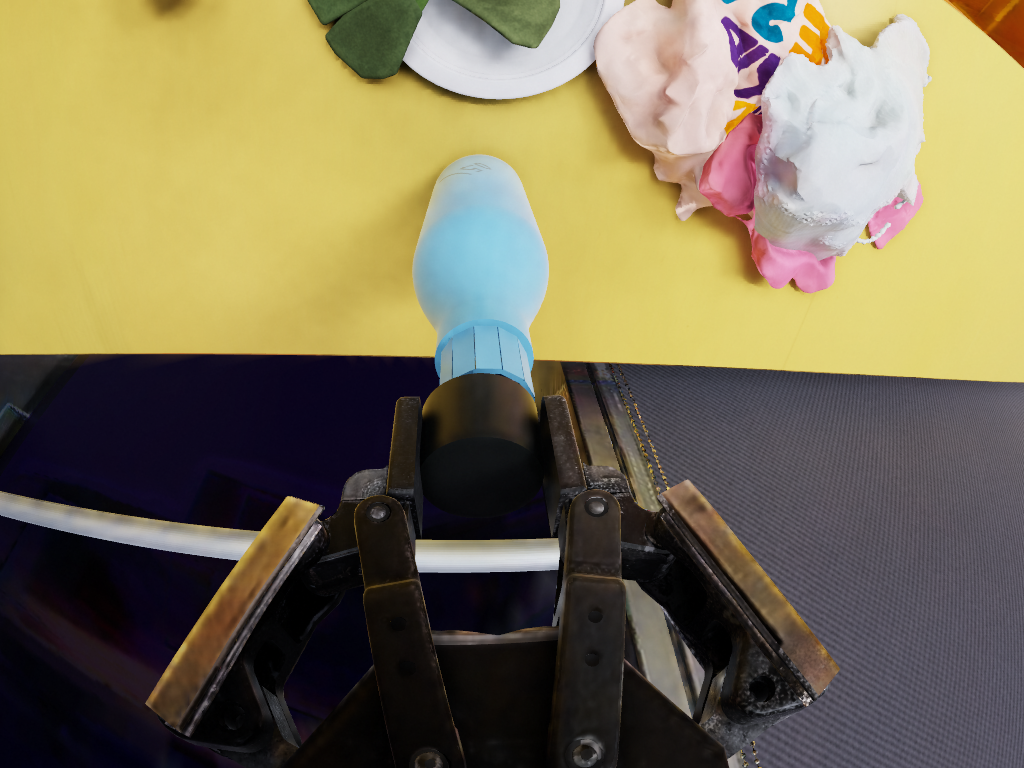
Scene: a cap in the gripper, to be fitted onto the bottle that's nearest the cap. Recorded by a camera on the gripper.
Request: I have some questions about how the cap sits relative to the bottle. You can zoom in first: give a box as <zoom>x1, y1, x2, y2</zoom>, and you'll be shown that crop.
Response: <zoom>390, 330, 590, 530</zoom>
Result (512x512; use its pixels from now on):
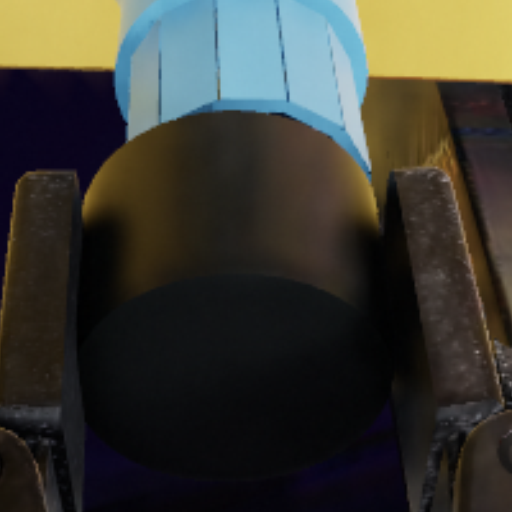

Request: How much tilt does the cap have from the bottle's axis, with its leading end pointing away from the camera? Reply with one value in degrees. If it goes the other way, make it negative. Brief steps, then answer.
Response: If it were straight, the cap would be seen about 42° from end-on
It's seen about 42° from end-on
Its back end leans 42 - 42 = 0°
So: 0

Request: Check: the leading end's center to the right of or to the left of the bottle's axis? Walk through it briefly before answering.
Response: Leading end at (229, 227), bottle at (248, 197)
Gap along the axis ≈ 3.4 mm
Pushed straight on, it lands at (228, 209)
Its miss has a component of 20.6 px to the left
Scale that way ≈ 7.81 px/mm
Offset = 20.6 / 7.81 = 2.6 mm
So: Left

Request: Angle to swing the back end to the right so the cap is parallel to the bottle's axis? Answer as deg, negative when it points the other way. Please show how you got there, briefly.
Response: Leading end at (229, 227)
20 mm back along its center line: (234, 344)
If it were straight, that would be at (235, 344)
The difference has a component of 1.3 px to the left
At about 8.71 px/mm, that's 1.3 / 8.71 = 0.1 mm
Its back end leans asin(0.1 / 20) = 0° that way
So: 0

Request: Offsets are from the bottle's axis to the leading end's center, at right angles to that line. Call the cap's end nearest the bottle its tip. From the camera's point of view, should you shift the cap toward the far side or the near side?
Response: The near side

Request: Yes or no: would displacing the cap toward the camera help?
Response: Yes
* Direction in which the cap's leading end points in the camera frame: [-0.08, -0.62, 0.78]
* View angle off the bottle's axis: 41°
